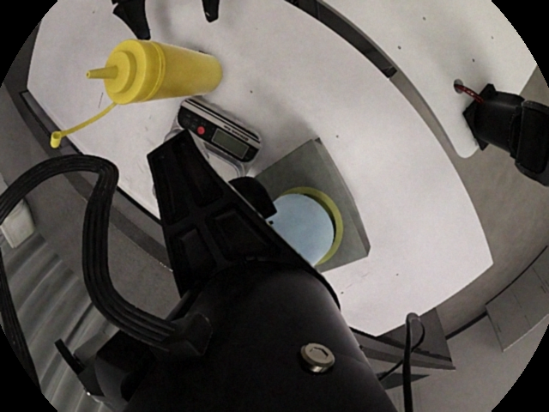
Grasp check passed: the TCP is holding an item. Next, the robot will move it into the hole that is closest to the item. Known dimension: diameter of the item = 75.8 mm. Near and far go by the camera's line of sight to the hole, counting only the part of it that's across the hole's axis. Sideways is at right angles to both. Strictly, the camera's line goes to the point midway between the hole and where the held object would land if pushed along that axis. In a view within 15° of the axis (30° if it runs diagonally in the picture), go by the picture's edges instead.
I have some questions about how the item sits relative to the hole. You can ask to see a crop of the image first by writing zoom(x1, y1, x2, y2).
zoom(240, 170, 370, 300)
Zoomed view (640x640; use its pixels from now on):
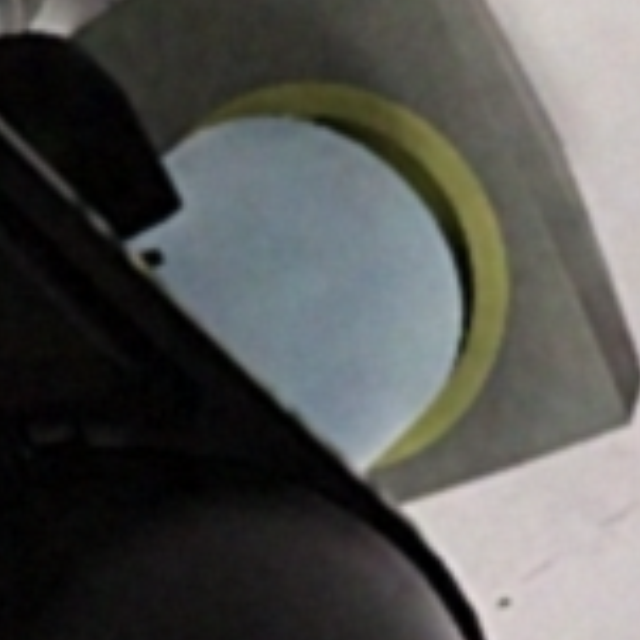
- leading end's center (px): x=286, y=291
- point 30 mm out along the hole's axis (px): x=246, y=310
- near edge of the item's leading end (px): x=440, y=228

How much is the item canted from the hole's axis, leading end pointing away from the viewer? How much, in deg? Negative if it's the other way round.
-9

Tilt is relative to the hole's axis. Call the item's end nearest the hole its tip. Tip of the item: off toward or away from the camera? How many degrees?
Toward, 9°
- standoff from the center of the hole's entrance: 18 mm
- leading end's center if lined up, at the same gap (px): x=273, y=299

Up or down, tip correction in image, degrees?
Down 11°
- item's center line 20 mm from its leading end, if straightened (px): x=242, y=310
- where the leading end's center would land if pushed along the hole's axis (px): x=319, y=276
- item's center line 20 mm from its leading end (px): x=238, y=333

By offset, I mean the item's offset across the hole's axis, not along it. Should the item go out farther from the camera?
Yes
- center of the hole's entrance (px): x=307, y=284
